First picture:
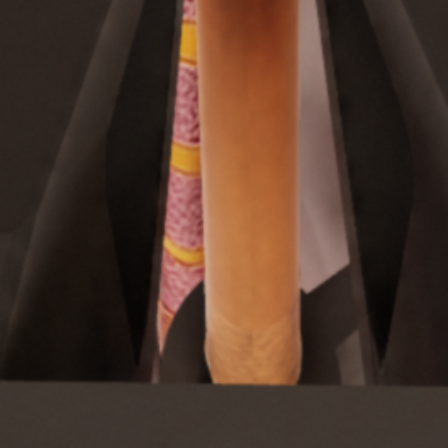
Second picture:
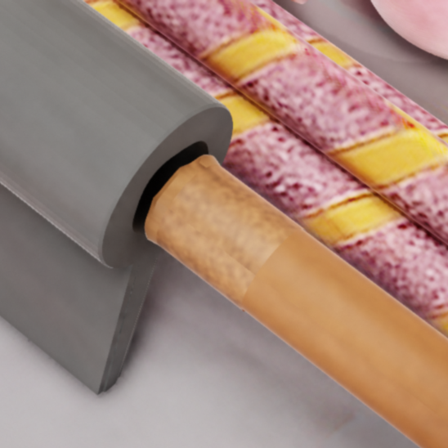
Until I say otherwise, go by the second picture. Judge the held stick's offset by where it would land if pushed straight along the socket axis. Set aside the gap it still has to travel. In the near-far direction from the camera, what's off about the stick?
It's too far from the camera.
